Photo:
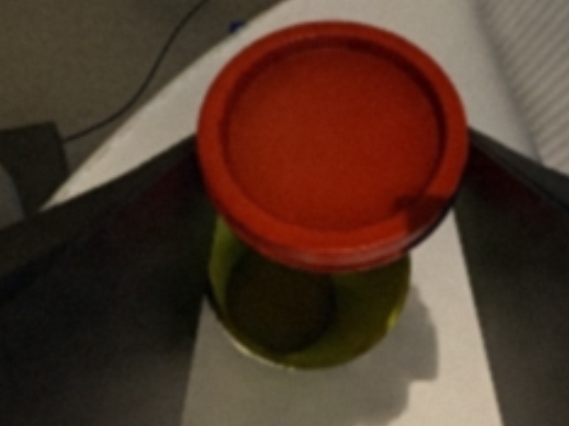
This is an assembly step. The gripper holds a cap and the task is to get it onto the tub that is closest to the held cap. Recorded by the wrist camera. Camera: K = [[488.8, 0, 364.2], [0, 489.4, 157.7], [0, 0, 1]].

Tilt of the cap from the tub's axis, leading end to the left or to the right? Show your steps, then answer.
Leading end at (335, 143)
10 mm back along its center line: (335, 119)
If it were straight, that would be at (347, 120)
The difference has a component of 12.1 px to the left
At about 4.74 px/mm, that's 12.1 / 4.74 = 2.6 mm
Its top leans asin(2.6 / 10) = 15° that way, so its leading end points to the right
Answer: Right
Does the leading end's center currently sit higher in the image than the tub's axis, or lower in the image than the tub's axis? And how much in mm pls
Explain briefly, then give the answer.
Leading end at (335, 143), tub at (312, 252)
Gap along the axis ≈ 23.9 mm
Pushed straight on, it lands at (312, 185)
Its miss has a component of 66.8 px toward the top of the picture
Scale that way ≈ 3.67 px/mm
Offset = 66.8 / 3.67 = 18.2 mm
Answer: Higher, 18.2 mm
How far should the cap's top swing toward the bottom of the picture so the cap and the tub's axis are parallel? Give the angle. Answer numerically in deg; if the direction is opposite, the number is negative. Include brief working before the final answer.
Leading end at (335, 143)
10 mm back along its center line: (335, 119)
If it were straight, that would be at (347, 120)
The difference has a component of 0.1 px toward the top of the picture
At about 4.11 px/mm, that's 0.1 / 4.11 = 0.0 mm
Its top leans asin(0.0 / 10) = 0° that way
Answer: 0
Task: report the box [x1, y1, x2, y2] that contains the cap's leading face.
[202, 42, 464, 272]
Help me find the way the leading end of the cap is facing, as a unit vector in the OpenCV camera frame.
[-0.05, 0.47, 0.88]
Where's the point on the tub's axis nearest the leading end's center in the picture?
(336, 220)
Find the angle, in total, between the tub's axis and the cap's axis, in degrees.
15 degrees
